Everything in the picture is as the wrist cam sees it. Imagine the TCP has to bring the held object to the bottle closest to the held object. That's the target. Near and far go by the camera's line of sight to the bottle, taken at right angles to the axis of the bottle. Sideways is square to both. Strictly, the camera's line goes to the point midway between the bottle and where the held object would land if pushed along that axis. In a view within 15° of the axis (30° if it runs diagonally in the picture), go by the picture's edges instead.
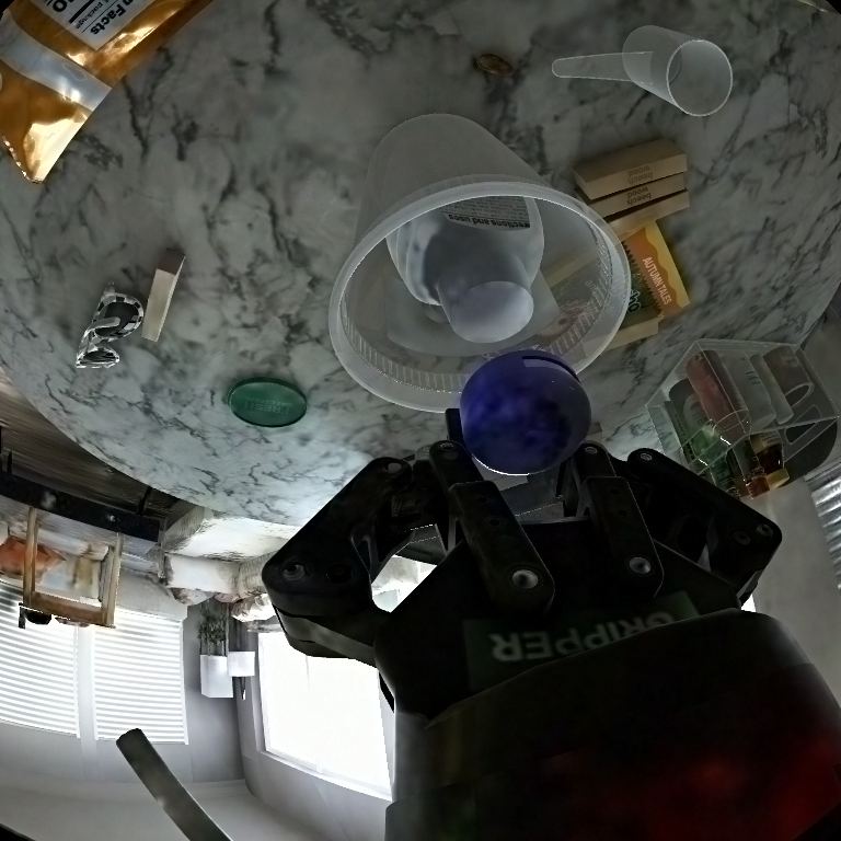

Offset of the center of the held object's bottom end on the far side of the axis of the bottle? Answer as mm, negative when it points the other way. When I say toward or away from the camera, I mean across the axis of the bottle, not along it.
9.0
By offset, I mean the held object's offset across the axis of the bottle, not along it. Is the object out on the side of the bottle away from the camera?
Yes
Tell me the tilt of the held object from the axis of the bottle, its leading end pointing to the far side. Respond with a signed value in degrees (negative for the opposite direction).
19.0
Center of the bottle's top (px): (492, 314)
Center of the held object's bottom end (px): (521, 402)
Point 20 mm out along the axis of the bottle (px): (505, 357)
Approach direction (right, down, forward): [-0.11, -0.85, 0.52]
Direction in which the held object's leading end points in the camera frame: [-0.01, -0.65, 0.76]
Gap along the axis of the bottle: 32.4 mm
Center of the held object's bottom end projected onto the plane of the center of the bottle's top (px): (499, 330)
